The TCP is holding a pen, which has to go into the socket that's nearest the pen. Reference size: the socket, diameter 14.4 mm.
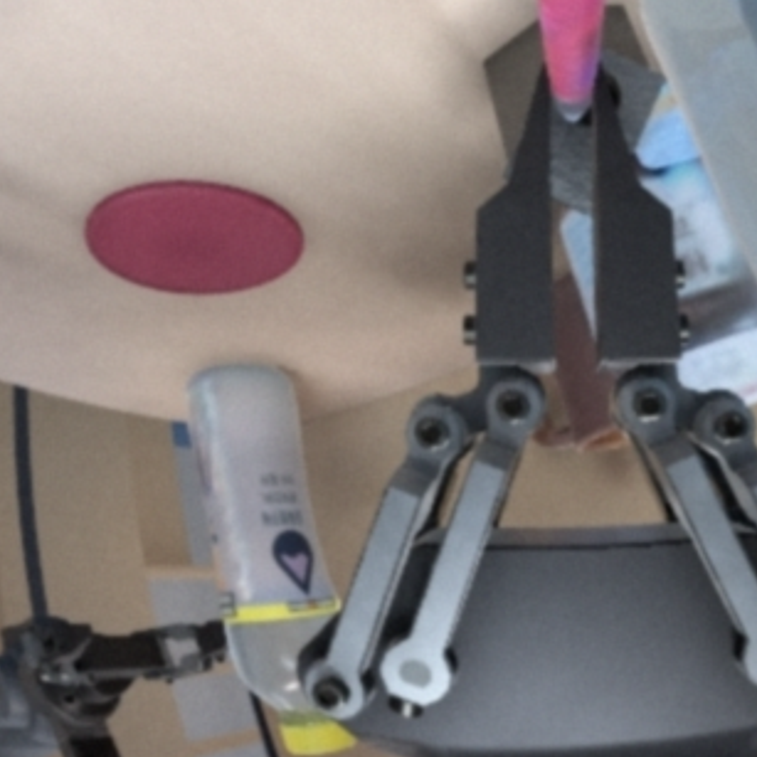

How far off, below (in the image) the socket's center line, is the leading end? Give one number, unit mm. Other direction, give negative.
4
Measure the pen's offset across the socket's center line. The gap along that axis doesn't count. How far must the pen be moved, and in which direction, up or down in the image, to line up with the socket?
4 mm up
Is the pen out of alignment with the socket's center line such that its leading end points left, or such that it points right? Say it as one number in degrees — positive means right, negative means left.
-1
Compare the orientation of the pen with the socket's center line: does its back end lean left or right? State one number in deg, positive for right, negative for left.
1
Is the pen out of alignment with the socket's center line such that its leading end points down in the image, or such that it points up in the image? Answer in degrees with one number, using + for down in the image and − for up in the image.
9
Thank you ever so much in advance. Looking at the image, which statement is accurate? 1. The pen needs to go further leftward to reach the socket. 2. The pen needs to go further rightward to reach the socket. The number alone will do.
2
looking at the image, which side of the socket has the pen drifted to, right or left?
left
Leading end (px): (572, 112)
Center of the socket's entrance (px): (592, 96)
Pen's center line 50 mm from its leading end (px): (572, 46)
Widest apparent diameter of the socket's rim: 59 px
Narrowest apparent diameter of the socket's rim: 58 px
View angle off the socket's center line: 5°
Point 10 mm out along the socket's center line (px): (592, 92)
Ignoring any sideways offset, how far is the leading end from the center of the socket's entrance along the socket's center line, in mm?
Hard to tell when looking along the axis: about 0 to 11 mm. A look from the side would settle it.
